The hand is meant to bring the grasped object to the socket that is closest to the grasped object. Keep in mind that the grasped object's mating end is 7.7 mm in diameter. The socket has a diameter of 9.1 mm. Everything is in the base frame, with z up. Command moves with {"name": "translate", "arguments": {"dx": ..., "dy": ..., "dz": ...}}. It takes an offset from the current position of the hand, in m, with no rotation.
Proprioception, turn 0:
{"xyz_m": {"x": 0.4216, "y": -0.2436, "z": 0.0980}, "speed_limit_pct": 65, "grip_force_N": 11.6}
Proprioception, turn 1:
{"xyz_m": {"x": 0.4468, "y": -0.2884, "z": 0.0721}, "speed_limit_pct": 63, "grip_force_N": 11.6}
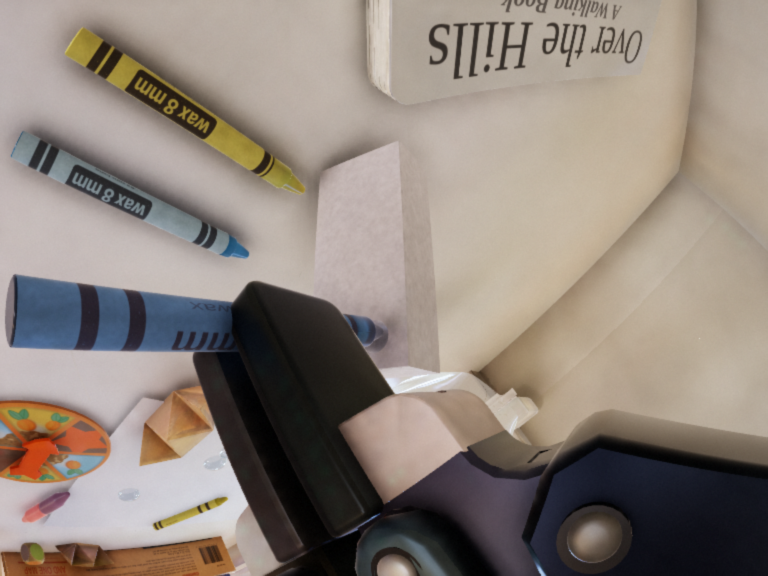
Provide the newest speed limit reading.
63%

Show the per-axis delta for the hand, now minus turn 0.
{"x": 0.0252, "y": -0.0448, "z": -0.0259}
